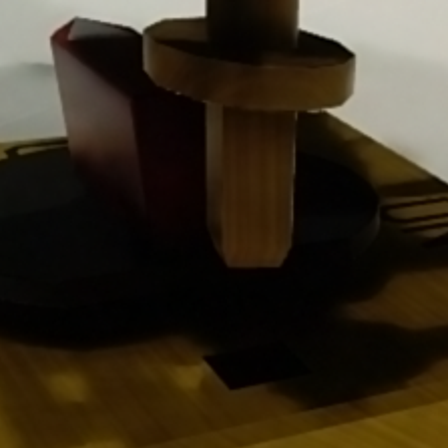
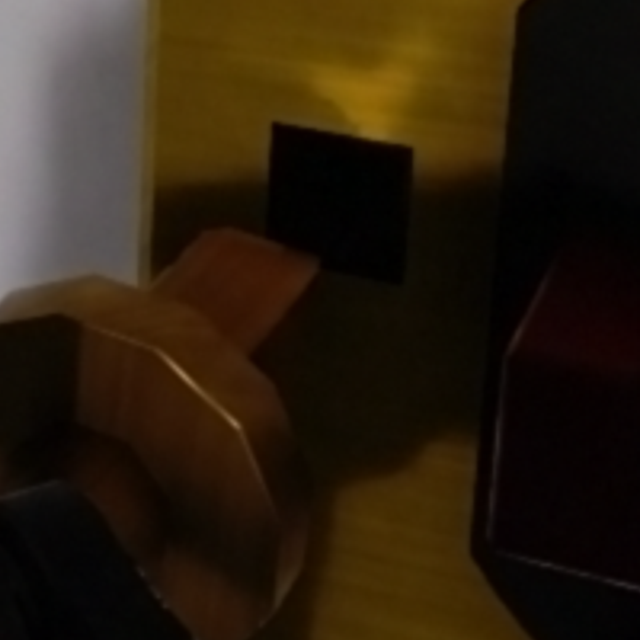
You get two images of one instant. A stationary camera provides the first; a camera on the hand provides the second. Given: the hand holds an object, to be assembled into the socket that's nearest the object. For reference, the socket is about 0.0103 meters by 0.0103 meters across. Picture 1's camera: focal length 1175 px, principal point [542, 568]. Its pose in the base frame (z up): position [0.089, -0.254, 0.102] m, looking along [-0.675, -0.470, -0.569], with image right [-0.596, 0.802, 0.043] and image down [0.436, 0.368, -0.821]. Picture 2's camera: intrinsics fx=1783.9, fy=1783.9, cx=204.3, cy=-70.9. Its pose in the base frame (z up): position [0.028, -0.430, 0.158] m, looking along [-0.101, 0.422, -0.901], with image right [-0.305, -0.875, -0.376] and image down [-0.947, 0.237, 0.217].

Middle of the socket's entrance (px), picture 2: [337, 203]
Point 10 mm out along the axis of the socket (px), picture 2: [296, 250]

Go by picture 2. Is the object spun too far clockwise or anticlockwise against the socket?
clockwise

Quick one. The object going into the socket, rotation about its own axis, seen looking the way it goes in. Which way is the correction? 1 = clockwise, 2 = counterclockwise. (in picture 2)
2
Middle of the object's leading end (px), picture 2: [269, 282]
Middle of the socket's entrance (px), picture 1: [256, 365]

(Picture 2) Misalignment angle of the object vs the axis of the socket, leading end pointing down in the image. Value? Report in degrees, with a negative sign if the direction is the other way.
-6

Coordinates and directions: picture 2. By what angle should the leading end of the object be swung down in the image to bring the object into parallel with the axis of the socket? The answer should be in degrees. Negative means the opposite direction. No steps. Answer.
+6

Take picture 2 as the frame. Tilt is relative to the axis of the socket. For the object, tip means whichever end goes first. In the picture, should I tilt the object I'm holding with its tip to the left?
Yes
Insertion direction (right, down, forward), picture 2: [0.38, -0.22, 0.90]
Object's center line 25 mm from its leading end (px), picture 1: [251, 58]
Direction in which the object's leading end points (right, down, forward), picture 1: [-0.15, 0.82, 0.55]
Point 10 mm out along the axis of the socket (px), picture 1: [249, 296]
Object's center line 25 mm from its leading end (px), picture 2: [107, 480]
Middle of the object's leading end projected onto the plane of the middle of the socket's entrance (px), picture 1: [259, 365]
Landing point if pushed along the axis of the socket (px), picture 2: [335, 206]
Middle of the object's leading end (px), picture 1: [248, 258]
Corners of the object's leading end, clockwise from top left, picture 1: [210, 247], [269, 247], [286, 269], [225, 270]

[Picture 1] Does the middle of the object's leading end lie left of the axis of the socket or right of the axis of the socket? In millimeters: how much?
0 mm
